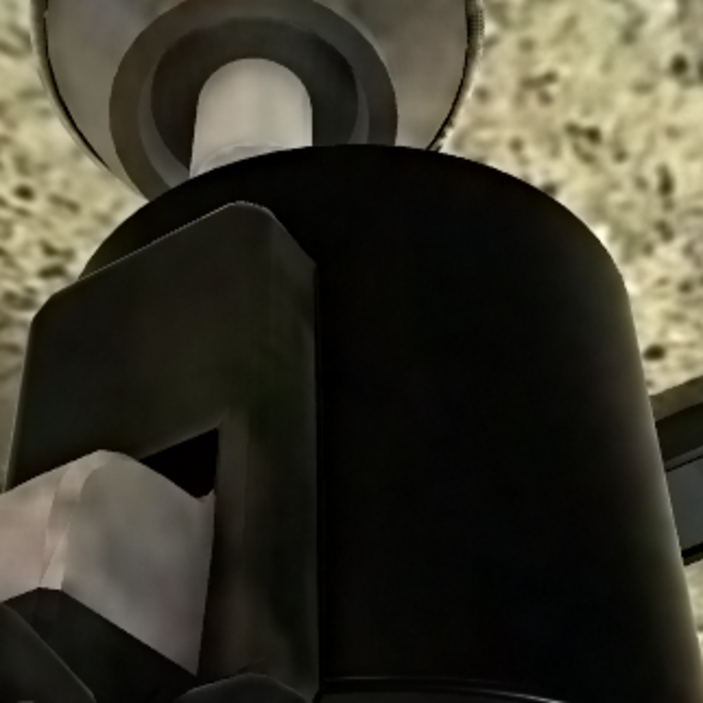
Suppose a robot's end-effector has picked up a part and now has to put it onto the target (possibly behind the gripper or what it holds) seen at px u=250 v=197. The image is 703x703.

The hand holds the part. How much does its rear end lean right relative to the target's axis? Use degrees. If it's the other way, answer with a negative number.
0.7
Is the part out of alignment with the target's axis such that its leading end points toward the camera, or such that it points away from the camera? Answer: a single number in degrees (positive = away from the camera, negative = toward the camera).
-9.8
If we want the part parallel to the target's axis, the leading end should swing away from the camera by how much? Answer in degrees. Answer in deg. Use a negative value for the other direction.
9.8
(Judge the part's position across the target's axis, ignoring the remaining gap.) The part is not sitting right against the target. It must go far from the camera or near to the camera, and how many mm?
Near to the camera, by 6.6 mm.
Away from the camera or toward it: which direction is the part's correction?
Toward the camera.
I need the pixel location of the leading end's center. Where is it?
[348, 359]
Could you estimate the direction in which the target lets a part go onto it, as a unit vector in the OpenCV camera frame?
[-0.02, -0.66, 0.75]
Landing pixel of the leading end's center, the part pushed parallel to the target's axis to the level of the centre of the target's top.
[344, 254]
